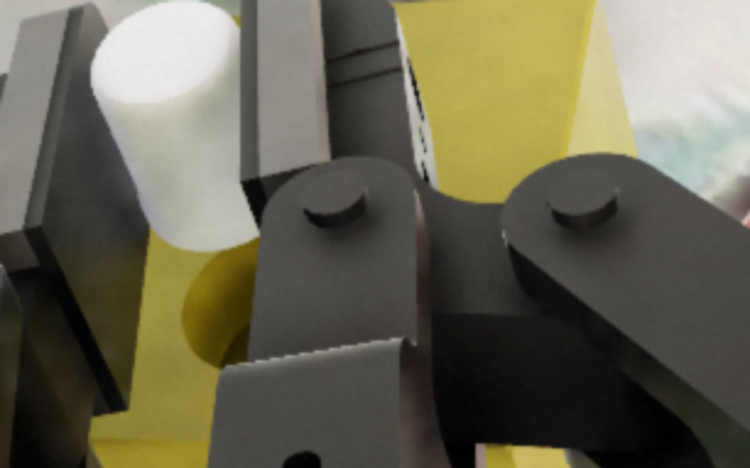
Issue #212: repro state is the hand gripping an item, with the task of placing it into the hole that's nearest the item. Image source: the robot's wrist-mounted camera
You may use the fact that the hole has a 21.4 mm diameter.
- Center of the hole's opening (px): (274, 295)
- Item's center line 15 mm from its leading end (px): (176, 83)
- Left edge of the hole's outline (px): (184, 337)
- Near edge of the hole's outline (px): (304, 361)
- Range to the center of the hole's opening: 18.8 cm
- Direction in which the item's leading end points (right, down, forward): [0.28, 0.68, 0.67]
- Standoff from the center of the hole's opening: 20.2 mm
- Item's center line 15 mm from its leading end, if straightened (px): (173, 78)
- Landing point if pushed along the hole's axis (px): (285, 317)

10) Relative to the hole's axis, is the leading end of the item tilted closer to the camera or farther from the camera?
Farther

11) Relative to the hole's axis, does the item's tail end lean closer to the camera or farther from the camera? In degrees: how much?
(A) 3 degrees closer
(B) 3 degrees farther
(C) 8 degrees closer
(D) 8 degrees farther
A

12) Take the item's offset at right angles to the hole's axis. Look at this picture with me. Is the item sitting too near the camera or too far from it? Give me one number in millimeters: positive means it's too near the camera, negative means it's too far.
+3.6 mm
